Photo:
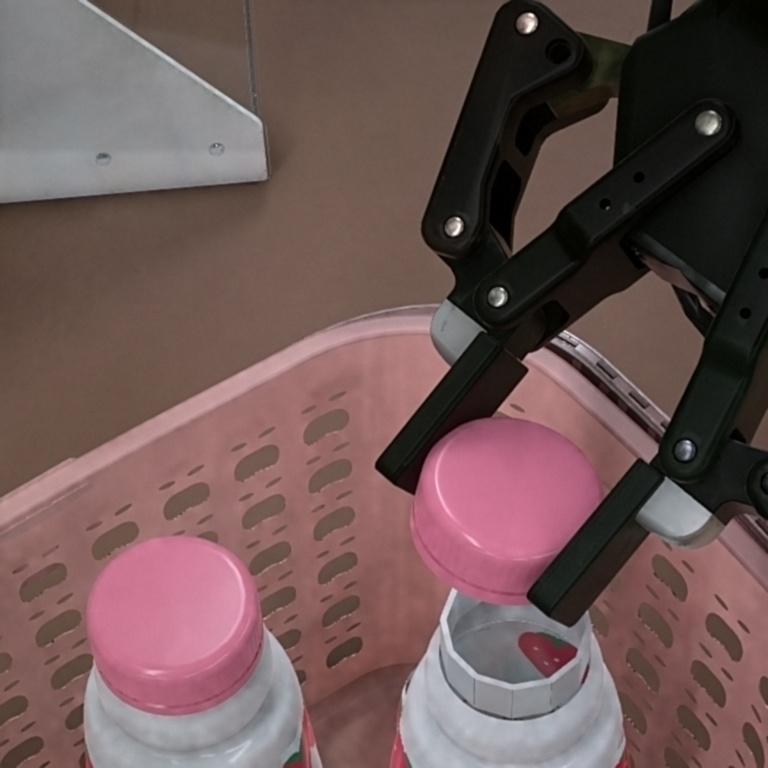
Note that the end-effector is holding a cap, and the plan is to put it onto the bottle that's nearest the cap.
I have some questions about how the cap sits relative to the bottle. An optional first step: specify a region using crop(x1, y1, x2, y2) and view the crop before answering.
crop(320, 358, 730, 768)
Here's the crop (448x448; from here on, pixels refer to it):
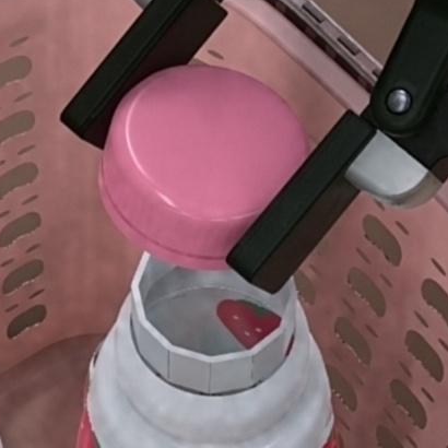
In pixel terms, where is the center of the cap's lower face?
(198, 187)
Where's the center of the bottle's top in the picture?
(214, 289)
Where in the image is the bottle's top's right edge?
(297, 293)
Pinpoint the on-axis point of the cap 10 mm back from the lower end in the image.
(207, 156)
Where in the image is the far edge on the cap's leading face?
(200, 110)
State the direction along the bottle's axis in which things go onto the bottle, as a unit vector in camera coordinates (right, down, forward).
[0.02, 0.60, 0.80]
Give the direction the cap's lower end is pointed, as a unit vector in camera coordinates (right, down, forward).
[-0.14, 0.65, 0.74]
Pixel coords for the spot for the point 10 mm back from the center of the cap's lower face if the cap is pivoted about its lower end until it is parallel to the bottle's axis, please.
(199, 159)
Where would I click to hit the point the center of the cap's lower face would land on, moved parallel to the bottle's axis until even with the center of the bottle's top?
(195, 270)
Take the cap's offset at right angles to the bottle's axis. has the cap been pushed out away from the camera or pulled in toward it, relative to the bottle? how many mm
pushed out away from the camera, 4.4 mm
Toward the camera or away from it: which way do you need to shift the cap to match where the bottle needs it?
Toward
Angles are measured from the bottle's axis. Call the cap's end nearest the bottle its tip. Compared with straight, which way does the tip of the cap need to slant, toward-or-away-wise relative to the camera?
Away from the camera
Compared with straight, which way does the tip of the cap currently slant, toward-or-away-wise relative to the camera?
Toward the camera
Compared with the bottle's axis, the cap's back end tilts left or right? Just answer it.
right
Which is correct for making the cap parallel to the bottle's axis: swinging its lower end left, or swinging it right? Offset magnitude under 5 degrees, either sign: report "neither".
right
